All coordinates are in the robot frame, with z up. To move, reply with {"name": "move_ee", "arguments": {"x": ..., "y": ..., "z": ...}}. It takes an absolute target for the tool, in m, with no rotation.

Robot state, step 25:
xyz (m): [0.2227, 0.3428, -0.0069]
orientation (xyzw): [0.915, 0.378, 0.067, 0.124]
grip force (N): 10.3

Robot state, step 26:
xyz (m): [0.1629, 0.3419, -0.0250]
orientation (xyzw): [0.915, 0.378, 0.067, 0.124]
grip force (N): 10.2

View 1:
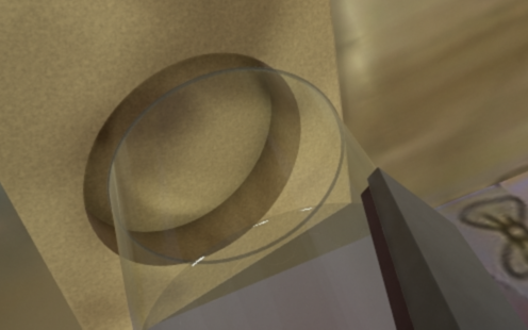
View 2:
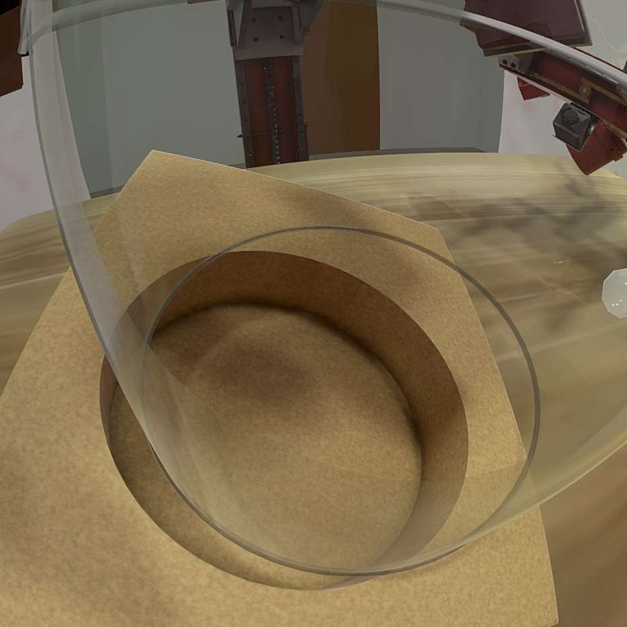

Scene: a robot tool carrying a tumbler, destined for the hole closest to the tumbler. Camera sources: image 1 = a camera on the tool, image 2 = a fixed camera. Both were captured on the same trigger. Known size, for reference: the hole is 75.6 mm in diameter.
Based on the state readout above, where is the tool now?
[0.1629, 0.3419, -0.0250]
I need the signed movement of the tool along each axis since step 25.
[-0.0598, -0.0009, -0.0181]
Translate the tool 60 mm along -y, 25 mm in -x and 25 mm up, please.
{"name": "move_ee", "arguments": {"x": 0.1379, "y": 0.2819, "z": 0.0000}}
